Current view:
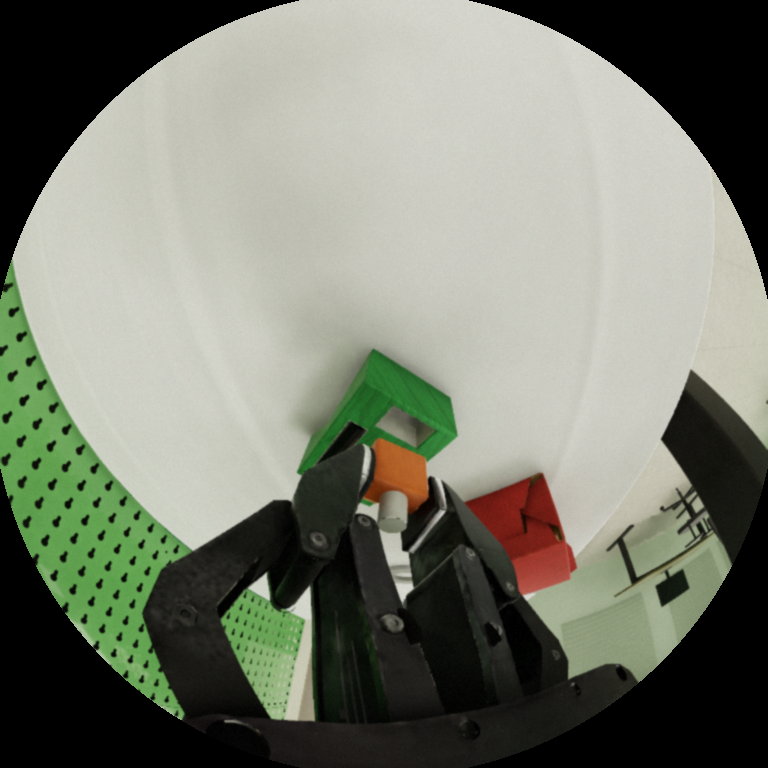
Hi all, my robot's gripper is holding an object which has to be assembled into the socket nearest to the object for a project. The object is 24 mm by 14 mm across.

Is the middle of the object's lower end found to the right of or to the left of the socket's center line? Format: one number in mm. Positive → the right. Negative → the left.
-3.7
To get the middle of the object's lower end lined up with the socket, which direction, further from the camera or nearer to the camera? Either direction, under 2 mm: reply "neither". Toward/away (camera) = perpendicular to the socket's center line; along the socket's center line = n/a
Further
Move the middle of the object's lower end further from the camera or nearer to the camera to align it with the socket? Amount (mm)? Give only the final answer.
3.9 mm further
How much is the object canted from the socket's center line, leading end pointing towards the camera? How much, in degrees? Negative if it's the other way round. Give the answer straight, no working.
-6
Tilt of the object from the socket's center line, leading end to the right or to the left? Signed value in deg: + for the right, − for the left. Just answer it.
-1
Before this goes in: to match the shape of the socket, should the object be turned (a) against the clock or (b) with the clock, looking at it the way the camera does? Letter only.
b
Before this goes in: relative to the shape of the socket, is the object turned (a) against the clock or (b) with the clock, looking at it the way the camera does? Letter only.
a
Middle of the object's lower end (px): (396, 456)
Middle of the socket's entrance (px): (405, 428)
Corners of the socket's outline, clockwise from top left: (393, 405), (436, 430), (416, 449), (374, 426)
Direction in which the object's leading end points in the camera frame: [0.07, -0.44, 0.90]
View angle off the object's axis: 41 degrees
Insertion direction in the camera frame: [0.08, -0.54, 0.84]
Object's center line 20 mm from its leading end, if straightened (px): (393, 494)
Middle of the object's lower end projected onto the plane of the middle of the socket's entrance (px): (398, 422)
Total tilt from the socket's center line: 6 degrees
